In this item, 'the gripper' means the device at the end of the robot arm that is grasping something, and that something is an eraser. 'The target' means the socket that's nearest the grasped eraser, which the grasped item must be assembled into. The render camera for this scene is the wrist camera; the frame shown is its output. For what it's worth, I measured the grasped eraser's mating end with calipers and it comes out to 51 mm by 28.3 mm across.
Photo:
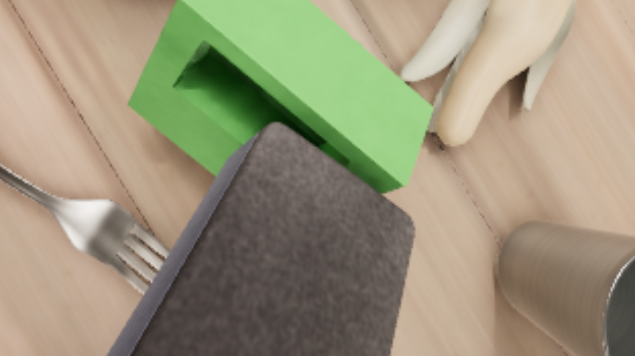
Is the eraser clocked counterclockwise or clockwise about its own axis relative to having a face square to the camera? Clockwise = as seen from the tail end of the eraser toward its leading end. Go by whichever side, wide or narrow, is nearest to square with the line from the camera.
clockwise

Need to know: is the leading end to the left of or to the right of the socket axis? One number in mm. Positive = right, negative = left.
26.4

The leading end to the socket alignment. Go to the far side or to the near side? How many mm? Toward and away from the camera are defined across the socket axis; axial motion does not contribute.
near side, 0.4 mm

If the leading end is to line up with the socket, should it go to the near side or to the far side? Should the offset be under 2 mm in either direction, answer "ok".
ok

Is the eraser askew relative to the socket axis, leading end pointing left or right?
left
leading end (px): [322, 181]
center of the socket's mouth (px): [255, 121]
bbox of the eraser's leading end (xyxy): [238, 115, 416, 235]
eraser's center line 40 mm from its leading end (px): [265, 321]
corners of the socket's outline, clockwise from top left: [203, 38], [352, 162], [297, 189], [172, 86]
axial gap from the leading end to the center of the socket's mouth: 4.9 mm
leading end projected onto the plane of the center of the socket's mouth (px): [328, 168]
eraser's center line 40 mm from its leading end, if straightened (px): [254, 315]
